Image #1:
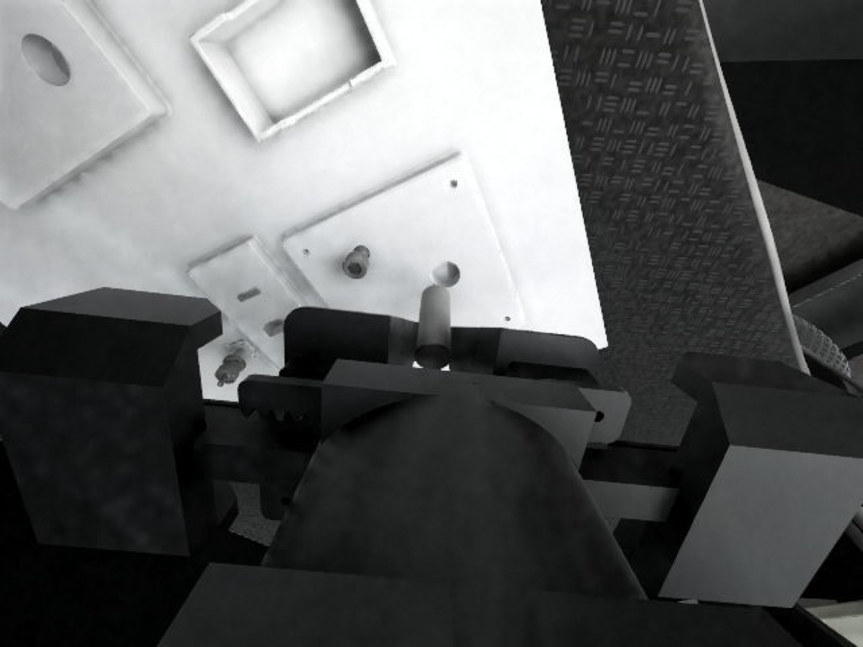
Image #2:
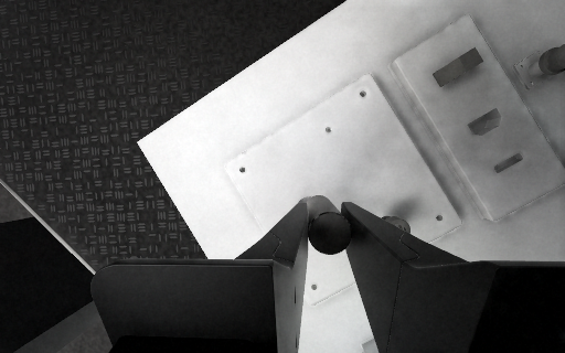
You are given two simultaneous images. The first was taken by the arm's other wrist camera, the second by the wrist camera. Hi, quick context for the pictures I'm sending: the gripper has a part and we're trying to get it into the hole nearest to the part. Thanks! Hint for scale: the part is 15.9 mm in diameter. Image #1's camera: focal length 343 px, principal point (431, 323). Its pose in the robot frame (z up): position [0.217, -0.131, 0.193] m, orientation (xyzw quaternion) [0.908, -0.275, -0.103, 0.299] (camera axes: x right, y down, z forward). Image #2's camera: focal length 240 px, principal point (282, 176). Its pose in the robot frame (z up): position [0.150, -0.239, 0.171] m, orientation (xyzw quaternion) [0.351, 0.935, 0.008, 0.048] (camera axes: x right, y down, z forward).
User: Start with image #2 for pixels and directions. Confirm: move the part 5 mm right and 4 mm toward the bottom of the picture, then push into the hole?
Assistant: Not yet. That move goes the wrong way. Move the part 5 mm left and 4 mm toward the bottom of the picture. Then slide it straight in.
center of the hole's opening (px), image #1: (445, 275)
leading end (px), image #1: (435, 297)
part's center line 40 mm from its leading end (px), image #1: (433, 344)
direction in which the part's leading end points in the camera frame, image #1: [0.04, -0.60, 0.80]
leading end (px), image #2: (318, 209)
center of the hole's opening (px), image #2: (309, 210)
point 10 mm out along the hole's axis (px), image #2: (309, 213)
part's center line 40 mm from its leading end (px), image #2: (327, 227)
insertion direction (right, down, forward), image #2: [0.08, -0.05, 1.00]
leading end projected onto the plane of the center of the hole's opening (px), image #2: (316, 203)
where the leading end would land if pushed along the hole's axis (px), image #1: (436, 280)
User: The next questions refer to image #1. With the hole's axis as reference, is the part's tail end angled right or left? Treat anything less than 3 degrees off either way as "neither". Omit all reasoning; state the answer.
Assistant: neither
